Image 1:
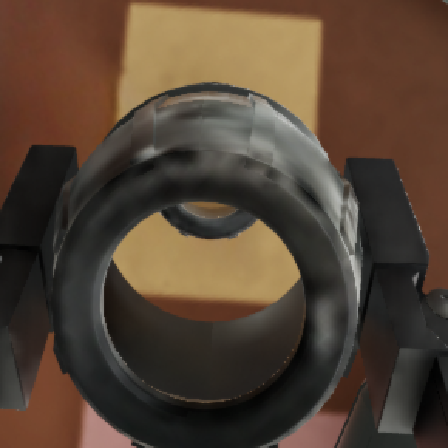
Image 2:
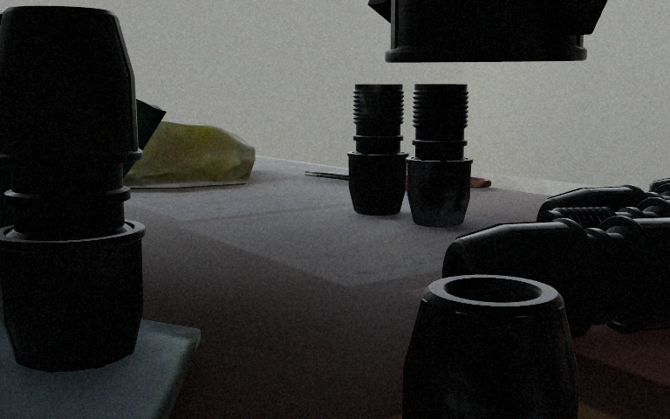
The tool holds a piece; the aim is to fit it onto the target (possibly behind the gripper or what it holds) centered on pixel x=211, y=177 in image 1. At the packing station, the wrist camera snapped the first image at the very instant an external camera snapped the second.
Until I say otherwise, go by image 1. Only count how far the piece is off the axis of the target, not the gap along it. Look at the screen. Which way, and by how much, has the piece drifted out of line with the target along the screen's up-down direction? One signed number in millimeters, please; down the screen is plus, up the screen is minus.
-5.7 mm

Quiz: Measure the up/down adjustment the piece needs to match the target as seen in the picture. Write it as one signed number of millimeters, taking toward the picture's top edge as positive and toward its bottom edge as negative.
-5.7 mm

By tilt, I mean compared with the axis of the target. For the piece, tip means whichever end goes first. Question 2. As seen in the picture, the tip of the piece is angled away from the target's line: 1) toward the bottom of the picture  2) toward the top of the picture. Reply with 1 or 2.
1
